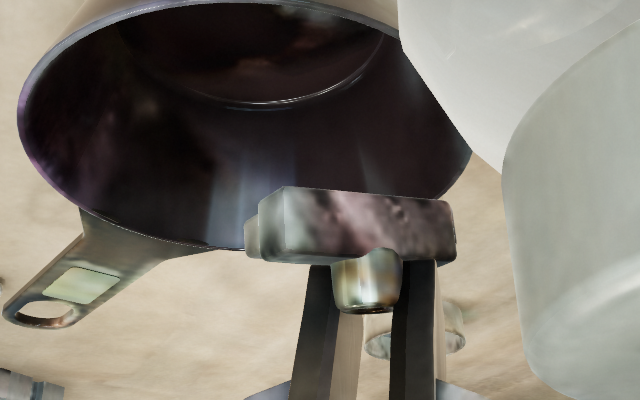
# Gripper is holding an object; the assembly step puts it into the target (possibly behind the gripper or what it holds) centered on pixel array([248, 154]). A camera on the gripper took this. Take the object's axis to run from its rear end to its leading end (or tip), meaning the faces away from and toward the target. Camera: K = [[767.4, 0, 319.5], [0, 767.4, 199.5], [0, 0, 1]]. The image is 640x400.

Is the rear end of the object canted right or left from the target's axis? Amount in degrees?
right, 4 degrees
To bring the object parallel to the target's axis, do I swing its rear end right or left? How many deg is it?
left, 4 degrees
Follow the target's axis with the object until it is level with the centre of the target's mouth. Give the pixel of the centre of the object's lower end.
x=340, y=152
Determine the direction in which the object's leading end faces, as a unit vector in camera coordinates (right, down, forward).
[-0.08, -0.96, 0.27]
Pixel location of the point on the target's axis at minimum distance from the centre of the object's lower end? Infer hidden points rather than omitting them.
x=246, y=212
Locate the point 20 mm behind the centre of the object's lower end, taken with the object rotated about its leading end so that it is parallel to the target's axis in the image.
x=346, y=307
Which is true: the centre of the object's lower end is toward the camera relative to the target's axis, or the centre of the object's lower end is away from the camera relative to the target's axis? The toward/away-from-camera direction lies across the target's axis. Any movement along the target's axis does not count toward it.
toward
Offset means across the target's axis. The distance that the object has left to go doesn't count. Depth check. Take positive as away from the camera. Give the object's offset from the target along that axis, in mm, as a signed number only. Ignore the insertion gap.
-0.9
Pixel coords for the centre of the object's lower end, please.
x=342, y=209
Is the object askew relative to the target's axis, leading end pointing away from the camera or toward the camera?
toward
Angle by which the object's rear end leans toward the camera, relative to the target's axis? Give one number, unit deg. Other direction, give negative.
-14
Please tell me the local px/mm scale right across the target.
5.0
